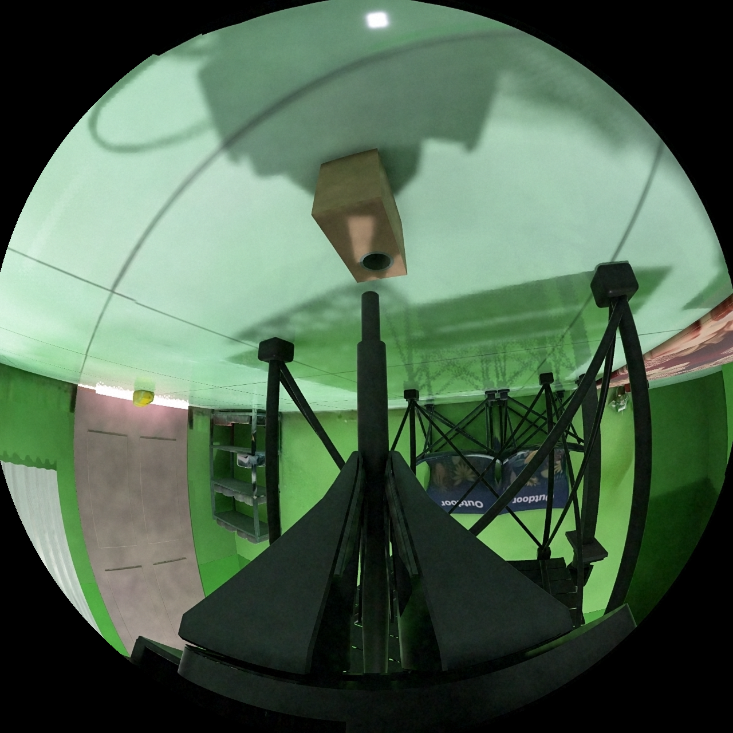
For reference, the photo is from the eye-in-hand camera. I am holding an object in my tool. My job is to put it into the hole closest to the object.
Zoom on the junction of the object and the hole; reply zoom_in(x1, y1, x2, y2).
zoom_in(280, 210, 480, 410)
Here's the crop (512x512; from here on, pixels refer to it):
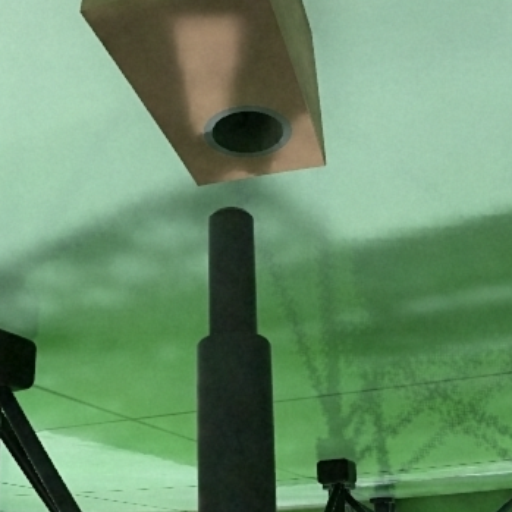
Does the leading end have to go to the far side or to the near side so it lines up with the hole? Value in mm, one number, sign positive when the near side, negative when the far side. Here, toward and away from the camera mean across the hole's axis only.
2.9
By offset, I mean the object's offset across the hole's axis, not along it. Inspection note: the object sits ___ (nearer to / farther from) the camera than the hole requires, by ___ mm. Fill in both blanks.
Farther from, 2.9 mm
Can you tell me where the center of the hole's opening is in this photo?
(247, 132)
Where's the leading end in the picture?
(230, 216)
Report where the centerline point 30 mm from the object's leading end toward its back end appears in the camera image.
(234, 387)
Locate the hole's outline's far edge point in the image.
(247, 153)
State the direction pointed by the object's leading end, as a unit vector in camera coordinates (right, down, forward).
[-0.02, -0.97, 0.23]
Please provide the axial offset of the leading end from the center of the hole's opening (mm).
15.6 mm
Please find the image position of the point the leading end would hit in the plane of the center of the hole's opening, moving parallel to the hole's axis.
(229, 142)
